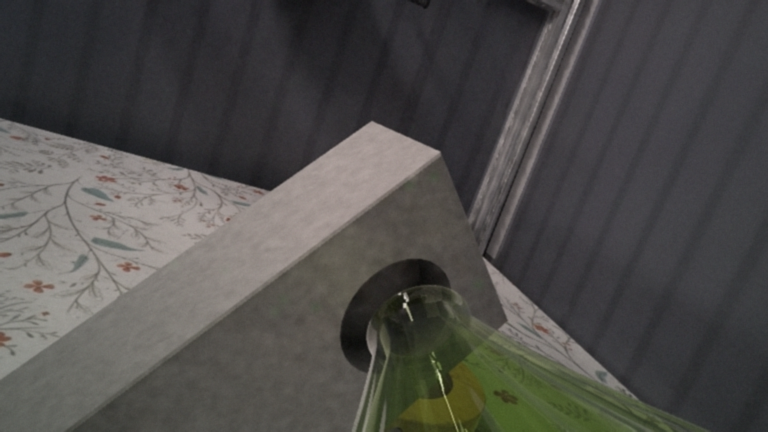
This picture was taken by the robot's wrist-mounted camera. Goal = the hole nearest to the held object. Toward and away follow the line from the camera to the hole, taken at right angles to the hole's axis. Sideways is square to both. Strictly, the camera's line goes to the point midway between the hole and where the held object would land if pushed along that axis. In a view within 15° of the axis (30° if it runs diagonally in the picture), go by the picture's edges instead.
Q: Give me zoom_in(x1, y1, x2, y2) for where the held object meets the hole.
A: zoom_in(280, 112, 600, 432)
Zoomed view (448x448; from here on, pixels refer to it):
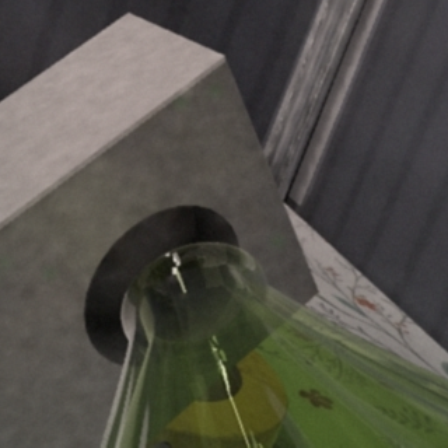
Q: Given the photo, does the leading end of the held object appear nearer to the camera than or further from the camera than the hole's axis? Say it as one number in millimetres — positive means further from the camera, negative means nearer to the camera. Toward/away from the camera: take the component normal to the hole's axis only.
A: -6.5
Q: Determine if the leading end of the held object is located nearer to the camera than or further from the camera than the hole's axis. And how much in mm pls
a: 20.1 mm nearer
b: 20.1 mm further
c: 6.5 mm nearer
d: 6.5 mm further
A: c
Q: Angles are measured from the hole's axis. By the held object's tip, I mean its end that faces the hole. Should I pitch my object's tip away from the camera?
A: No.
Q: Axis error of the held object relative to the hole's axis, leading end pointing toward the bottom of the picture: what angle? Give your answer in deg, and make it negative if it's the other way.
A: -18
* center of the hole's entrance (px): [166, 288]
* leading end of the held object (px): [192, 298]
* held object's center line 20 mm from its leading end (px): [223, 373]
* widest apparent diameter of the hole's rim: 184 px
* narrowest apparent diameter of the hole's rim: 128 px
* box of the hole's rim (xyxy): [84, 205, 240, 366]
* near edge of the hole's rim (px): [116, 241]
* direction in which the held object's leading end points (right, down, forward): [-0.23, -0.50, 0.83]
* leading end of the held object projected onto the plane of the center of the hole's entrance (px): [158, 266]
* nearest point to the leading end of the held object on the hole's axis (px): [200, 321]
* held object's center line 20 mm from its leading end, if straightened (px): [253, 355]
